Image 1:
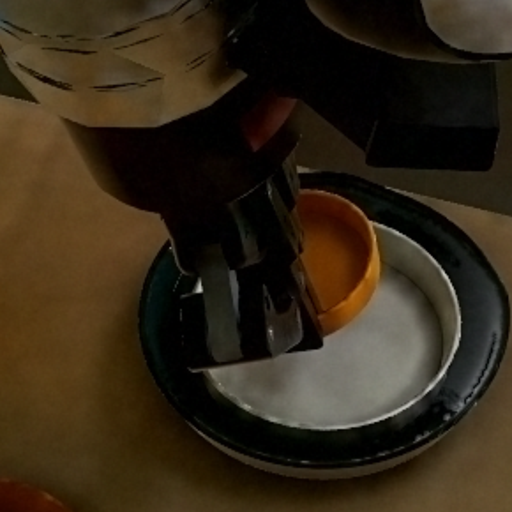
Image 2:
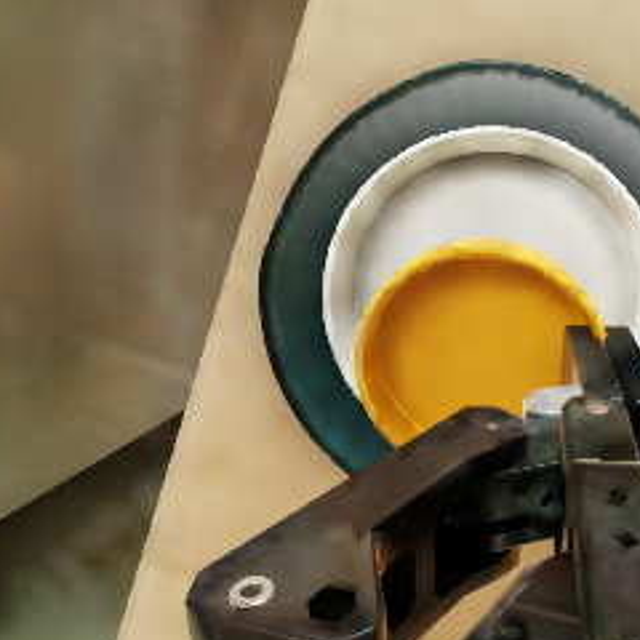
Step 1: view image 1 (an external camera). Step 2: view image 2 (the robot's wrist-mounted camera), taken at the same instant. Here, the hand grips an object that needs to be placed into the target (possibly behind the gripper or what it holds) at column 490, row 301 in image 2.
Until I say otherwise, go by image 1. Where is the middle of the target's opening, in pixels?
x=323, y=320
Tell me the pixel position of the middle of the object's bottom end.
x=296, y=278
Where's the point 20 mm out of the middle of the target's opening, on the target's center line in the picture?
x=324, y=284
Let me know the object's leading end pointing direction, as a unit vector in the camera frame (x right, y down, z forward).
[0.23, 0.61, 0.76]
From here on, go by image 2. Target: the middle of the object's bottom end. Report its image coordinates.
x=484, y=351
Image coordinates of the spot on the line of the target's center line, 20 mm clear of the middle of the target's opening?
x=487, y=312
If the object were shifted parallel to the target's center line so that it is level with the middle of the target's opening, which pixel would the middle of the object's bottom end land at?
x=487, y=334
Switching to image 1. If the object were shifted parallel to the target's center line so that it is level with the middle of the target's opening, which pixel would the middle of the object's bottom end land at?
x=296, y=319
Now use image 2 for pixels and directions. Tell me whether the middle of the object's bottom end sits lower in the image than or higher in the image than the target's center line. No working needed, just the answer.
Lower
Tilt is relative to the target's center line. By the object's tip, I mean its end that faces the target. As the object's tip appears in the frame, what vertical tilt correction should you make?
Tip tilted down
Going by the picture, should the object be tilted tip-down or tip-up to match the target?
tip-down
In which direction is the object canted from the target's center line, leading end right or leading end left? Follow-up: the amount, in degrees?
Right, 2°
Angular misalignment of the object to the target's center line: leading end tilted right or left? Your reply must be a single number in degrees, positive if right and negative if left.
2
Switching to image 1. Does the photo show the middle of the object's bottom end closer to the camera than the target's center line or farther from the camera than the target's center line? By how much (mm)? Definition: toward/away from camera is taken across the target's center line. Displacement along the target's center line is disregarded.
Farther, 0.3 mm
